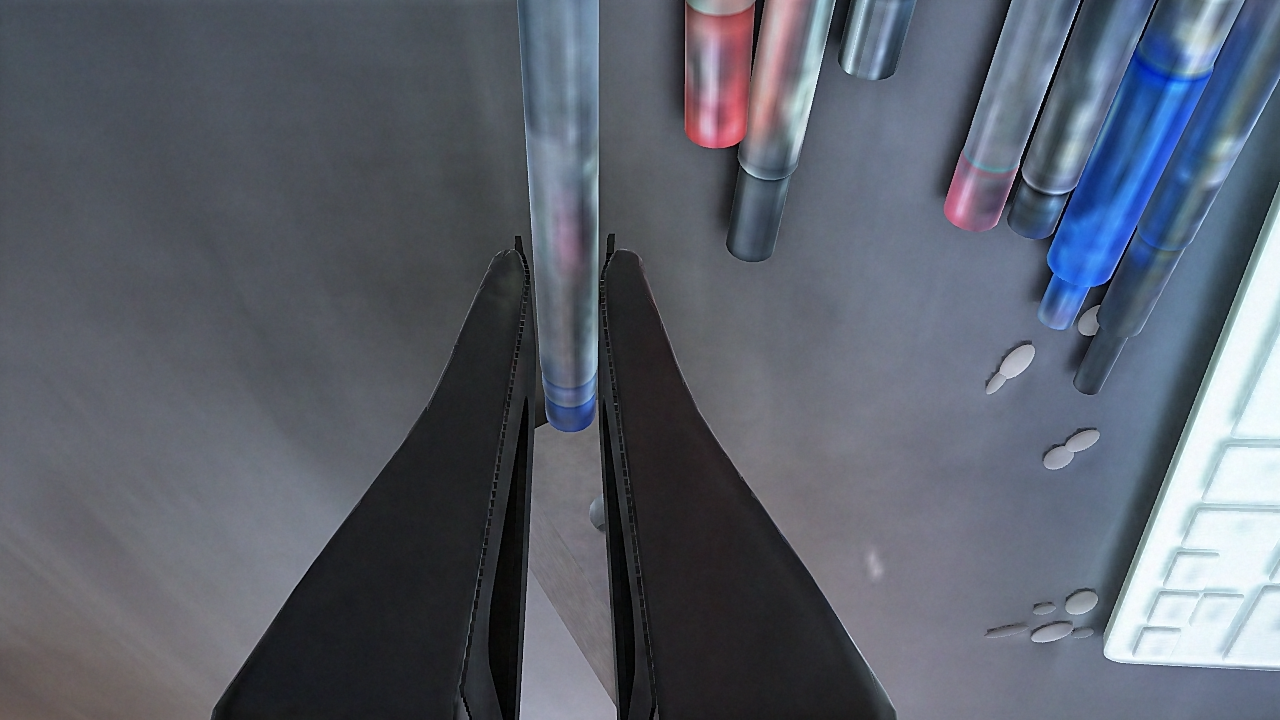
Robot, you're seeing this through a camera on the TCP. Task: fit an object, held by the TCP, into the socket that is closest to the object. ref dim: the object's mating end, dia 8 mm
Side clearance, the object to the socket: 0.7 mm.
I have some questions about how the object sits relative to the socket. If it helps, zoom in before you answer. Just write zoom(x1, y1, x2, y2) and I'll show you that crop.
zoom(320, 260, 760, 700)
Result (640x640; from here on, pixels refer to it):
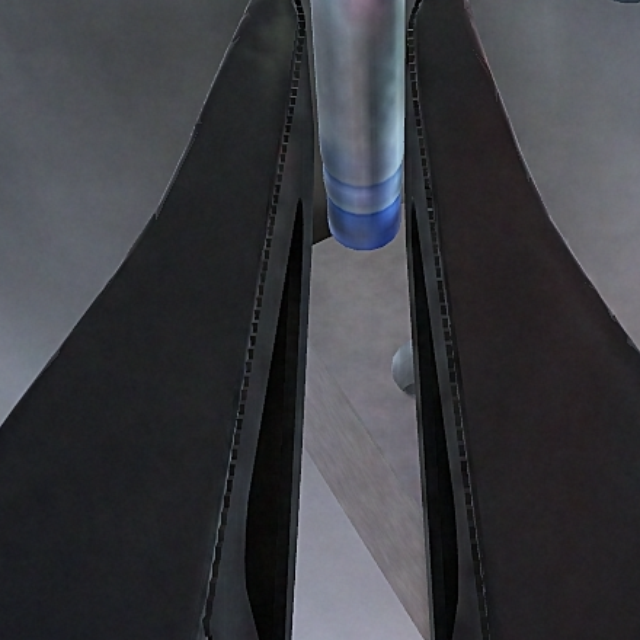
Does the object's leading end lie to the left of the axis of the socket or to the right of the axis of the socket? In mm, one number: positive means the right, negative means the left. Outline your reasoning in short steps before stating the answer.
Leading end at (364, 224), socket at (428, 367)
Gap along the axis ≈ 35.2 mm
Pushed straight in, it lands at (369, 399)
Its miss has a component of 58.9 px to the left
Scale that way ≈ 8.13 px/mm
Offset = 58.9 / 8.13 = 7.2 mm
Answer: -7.2
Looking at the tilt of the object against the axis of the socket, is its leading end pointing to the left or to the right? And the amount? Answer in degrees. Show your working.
Leading end at (364, 224)
20 mm back along its center line: (360, 99)
If it were straight, that would be at (361, 97)
The difference has a component of 0.2 px to the left
At about 10.47 px/mm, that's 0.2 / 10.47 = 0.0 mm
Its tail end leans asin(0.0 / 20) = 0° that way
Answer: 0°
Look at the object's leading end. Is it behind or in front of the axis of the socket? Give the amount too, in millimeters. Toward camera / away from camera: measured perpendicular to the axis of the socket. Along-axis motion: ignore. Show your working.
Leading end at (364, 224), socket at (428, 367)
Gap along the axis ≈ 35.2 mm
Pushed straight in, it lands at (369, 399)
Its miss has a component of 31.5 px toward the viewer
Scale that way ≈ 6.99 px/mm
Offset = 31.5 / 6.99 = 4.5 mm
Answer: 4.5 mm in front
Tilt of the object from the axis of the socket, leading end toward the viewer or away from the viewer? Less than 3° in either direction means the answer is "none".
none
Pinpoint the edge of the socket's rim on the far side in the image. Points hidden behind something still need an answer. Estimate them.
(428, 335)
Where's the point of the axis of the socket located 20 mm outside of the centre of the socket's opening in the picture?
(431, 273)
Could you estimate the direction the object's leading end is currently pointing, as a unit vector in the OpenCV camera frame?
[-0.03, 0.64, 0.77]
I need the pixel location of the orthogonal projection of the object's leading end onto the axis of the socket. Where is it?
(433, 190)
